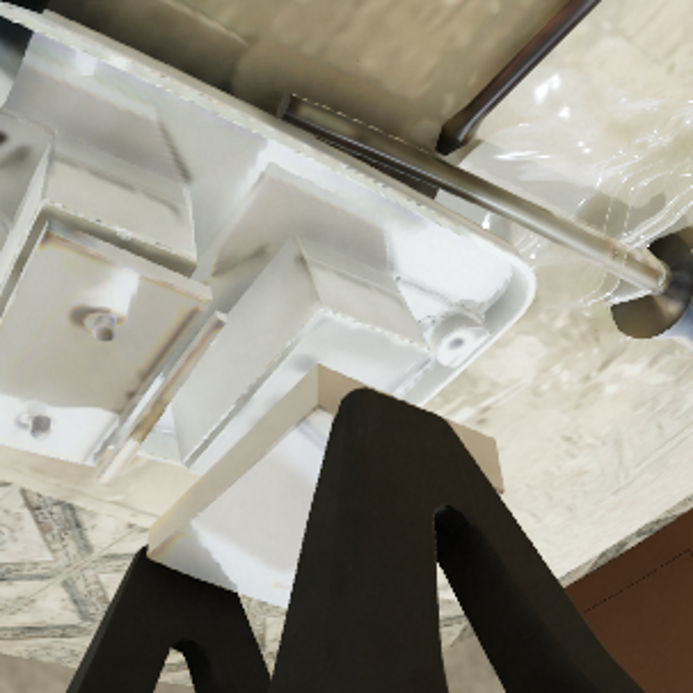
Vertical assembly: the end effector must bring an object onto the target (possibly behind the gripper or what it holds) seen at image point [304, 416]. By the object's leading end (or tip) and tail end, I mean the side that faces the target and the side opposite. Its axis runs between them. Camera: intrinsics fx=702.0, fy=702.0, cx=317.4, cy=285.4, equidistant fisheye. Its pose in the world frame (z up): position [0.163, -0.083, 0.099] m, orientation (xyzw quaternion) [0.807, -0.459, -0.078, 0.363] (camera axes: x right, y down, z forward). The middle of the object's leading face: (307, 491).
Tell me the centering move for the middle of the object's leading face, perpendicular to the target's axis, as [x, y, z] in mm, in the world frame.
[-10.3, -12.5, 0.0]

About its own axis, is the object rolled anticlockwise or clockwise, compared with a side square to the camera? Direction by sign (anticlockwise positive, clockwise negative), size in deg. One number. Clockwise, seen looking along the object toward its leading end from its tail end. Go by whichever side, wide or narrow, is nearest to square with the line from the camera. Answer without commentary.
-31

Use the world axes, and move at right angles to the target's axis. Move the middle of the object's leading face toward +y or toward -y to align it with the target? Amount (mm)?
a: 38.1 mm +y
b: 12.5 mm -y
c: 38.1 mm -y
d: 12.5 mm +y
b

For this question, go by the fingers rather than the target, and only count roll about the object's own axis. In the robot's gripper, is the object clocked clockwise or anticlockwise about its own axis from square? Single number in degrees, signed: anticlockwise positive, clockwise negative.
6

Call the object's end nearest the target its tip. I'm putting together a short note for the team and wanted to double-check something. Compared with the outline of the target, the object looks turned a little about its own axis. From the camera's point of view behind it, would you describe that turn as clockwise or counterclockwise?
Counterclockwise

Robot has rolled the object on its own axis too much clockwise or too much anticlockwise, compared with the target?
anticlockwise

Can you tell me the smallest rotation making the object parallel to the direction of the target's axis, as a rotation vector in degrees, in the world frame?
[10, 7, 0]

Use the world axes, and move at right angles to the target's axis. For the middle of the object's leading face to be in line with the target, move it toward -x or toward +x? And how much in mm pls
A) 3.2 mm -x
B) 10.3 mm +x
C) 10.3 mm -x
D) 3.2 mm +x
C

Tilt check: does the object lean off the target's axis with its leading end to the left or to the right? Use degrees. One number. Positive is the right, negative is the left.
12

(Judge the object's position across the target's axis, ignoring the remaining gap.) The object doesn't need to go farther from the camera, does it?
Yes, it does.
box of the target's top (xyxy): [184, 307, 437, 495]
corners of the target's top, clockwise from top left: (328, 307), (437, 349), (287, 495), (184, 474)
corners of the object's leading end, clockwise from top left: (310, 359), (500, 437), (305, 572), (149, 527)
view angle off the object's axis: 59 deg
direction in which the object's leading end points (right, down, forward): [0.00, -0.67, 0.74]
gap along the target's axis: 24.2 mm
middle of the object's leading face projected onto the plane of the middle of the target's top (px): (276, 361)
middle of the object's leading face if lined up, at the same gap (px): (335, 538)
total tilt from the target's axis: 12 deg
